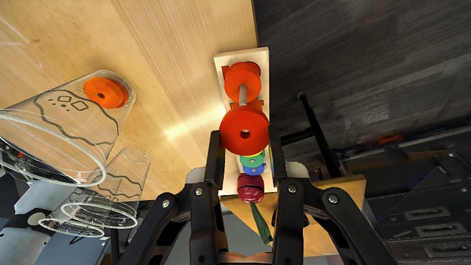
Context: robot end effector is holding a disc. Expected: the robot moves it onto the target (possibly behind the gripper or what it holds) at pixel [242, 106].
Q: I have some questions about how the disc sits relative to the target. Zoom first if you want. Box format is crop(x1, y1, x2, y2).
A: crop(200, 60, 300, 160)
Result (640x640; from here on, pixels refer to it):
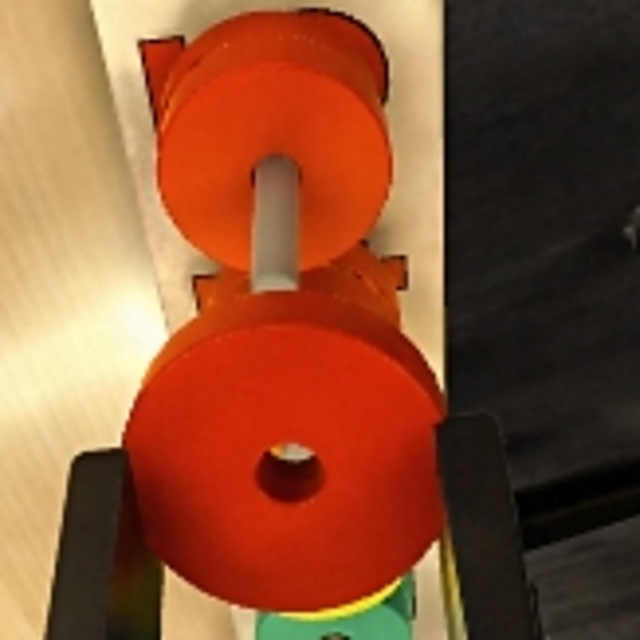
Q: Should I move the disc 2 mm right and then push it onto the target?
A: Not yet. That move goes the wrong way. Tilt the disc's rear end 2 deg right and 15 deg to the far side, pivoting on its leading end. Shift the disc 2 mm left. Then slide it straight on.
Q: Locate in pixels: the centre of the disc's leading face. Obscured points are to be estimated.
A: (289, 436)
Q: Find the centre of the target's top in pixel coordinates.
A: (274, 295)
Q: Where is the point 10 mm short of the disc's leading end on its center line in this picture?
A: (285, 479)
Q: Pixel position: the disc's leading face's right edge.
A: (448, 442)
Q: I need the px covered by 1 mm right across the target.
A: 7.4
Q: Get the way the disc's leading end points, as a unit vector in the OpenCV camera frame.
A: [0.09, -0.49, 0.87]
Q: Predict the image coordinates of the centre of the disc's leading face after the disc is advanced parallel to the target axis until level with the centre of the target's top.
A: (290, 295)
